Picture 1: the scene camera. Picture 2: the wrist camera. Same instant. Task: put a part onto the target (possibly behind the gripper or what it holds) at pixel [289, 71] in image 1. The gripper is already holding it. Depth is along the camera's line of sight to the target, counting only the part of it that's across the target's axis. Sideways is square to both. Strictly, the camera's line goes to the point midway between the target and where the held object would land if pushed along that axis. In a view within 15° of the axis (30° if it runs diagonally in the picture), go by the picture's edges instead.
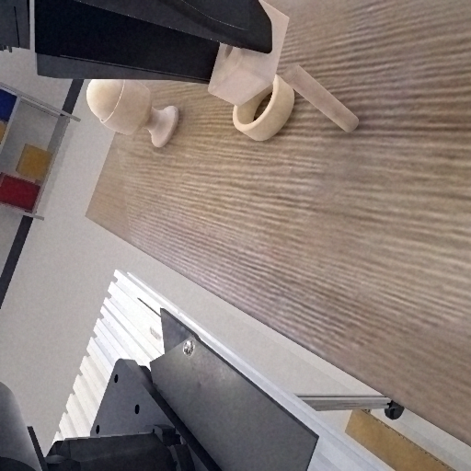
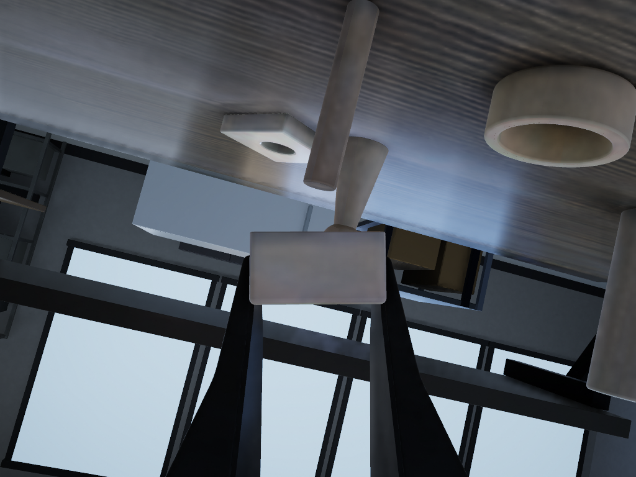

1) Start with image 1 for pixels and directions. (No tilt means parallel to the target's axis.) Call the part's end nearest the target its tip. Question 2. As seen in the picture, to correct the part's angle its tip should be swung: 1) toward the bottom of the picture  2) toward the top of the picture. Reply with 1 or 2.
1

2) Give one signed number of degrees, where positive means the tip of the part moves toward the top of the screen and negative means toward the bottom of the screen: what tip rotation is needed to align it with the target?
-9

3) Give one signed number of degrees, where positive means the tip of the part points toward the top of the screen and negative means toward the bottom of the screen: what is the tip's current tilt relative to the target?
9

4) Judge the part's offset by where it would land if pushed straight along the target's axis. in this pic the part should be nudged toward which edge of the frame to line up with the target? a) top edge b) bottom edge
a

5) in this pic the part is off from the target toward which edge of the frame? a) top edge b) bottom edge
b

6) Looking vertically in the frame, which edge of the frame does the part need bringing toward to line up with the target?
The top edge

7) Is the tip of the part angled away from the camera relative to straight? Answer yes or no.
no

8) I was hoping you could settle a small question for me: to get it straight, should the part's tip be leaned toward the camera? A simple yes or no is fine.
No
